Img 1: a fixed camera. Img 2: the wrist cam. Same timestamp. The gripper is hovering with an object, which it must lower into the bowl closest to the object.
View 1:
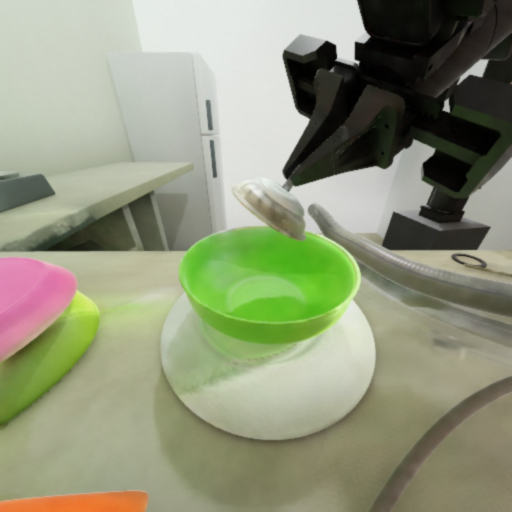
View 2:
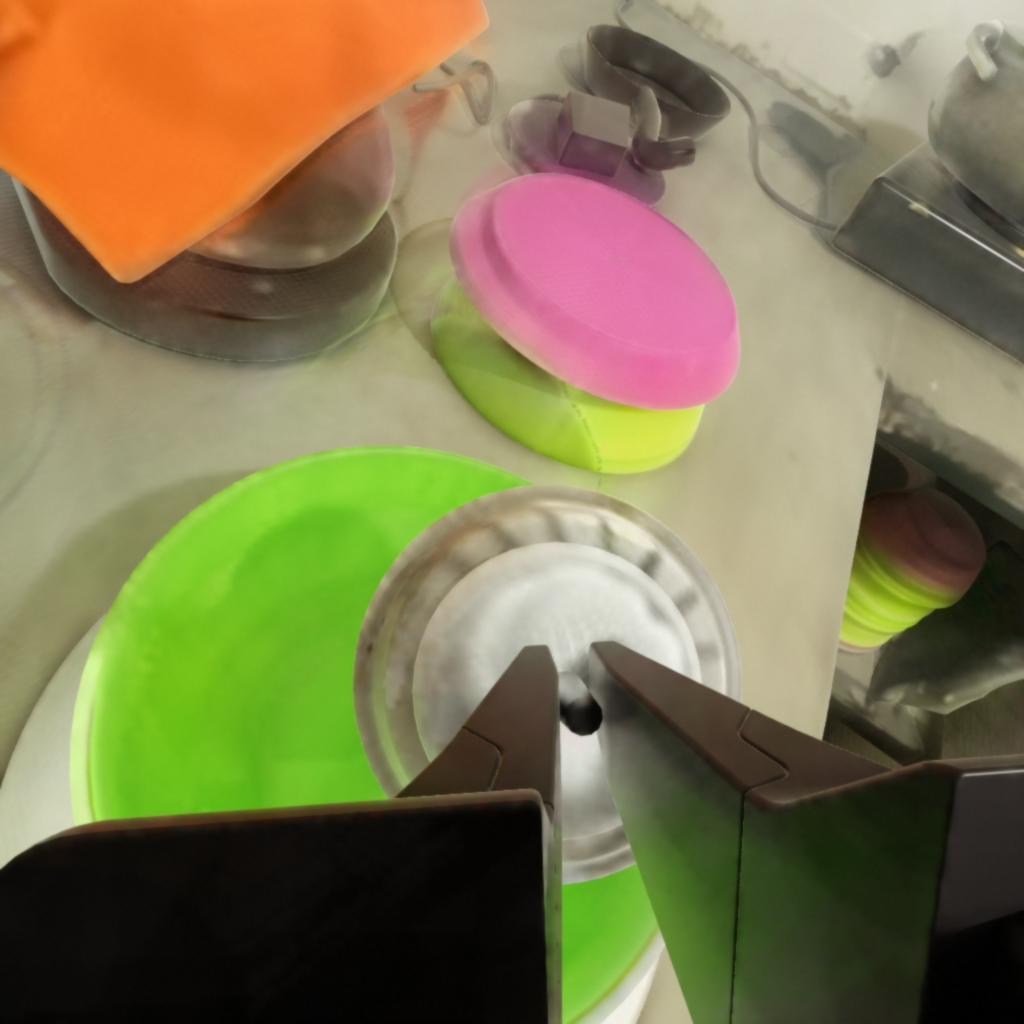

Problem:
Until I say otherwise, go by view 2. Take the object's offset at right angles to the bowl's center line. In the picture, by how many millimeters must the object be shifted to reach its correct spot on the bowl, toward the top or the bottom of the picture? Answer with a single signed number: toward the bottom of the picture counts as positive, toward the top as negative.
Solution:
-9 mm
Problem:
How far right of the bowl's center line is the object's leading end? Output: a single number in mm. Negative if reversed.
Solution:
15
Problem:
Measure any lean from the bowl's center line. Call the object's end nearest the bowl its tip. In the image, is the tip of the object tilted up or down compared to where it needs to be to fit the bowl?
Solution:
up
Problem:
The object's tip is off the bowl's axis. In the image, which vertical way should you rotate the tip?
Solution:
Down
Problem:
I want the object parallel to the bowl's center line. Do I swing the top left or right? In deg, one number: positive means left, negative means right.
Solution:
-15.0
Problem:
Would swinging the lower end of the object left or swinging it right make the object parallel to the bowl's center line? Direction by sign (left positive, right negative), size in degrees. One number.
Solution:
15.0
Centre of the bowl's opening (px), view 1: [268, 257]
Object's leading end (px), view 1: [269, 212]
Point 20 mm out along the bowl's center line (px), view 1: [268, 238]
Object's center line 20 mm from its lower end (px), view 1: [282, 193]
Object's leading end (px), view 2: [549, 676]
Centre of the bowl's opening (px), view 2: [436, 687]
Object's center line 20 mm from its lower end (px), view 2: [561, 690]
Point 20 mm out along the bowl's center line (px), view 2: [459, 657]
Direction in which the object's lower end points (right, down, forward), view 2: [-0.05, 0.12, 0.99]
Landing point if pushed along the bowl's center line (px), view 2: [491, 730]
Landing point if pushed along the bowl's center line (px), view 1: [268, 248]
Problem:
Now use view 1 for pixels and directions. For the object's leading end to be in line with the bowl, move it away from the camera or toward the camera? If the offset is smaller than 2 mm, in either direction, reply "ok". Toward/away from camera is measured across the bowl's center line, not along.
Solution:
Toward
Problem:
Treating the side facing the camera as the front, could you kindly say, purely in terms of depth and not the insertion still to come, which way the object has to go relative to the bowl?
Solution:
Toward the front
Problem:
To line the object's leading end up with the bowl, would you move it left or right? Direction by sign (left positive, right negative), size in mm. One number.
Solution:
0
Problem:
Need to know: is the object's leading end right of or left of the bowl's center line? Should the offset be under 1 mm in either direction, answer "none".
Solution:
none
